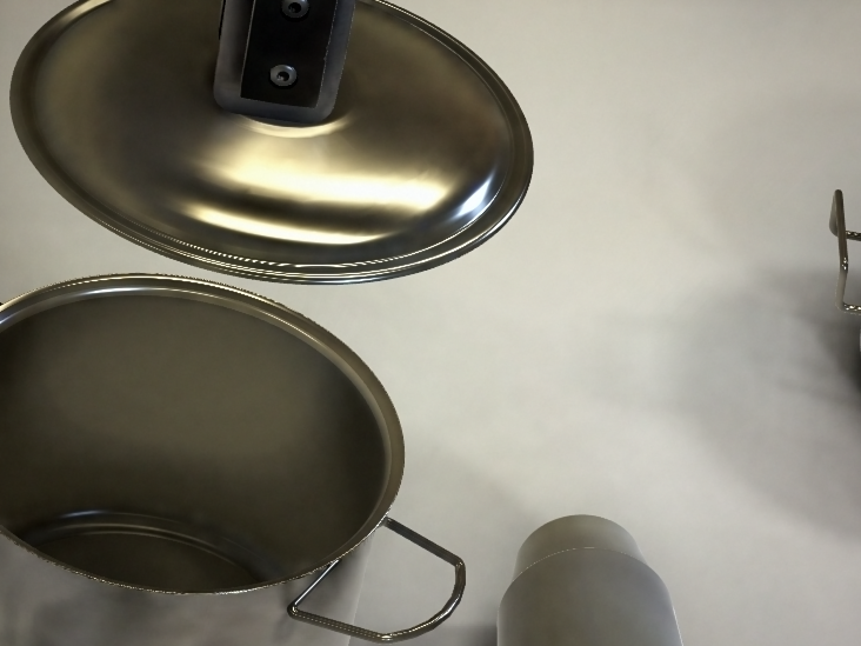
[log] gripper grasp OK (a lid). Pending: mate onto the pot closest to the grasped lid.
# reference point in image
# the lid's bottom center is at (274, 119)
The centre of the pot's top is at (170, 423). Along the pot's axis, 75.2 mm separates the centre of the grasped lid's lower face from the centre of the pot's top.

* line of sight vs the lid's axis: 55.2°
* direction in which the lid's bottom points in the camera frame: [-0.18, 0.76, 0.62]
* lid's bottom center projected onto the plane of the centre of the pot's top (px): (220, 421)
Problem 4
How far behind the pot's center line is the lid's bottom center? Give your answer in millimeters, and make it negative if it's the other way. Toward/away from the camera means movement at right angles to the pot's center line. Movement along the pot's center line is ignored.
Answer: 3
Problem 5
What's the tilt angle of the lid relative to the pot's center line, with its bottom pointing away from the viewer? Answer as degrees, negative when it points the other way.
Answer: -0.4
